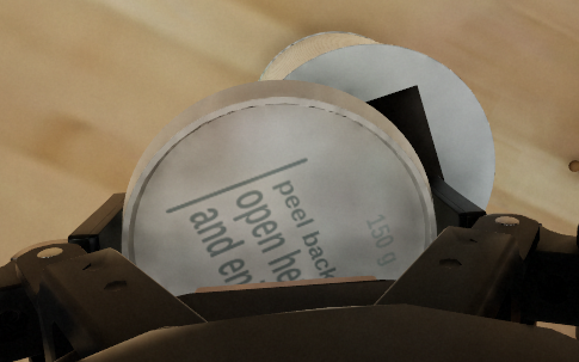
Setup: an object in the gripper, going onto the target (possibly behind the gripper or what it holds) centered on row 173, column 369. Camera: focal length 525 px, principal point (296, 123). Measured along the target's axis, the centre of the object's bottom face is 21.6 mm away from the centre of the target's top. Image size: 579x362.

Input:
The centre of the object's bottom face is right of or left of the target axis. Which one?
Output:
left
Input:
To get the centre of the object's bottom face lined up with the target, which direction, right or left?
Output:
right
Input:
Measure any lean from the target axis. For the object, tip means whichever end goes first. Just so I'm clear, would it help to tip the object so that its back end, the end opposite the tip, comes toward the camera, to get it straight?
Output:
Yes
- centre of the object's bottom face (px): (280, 232)
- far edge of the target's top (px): (402, 286)
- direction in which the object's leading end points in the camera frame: [-0.06, -0.26, 0.96]
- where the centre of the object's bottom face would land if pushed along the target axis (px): (279, 203)
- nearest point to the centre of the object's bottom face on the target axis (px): (385, 197)
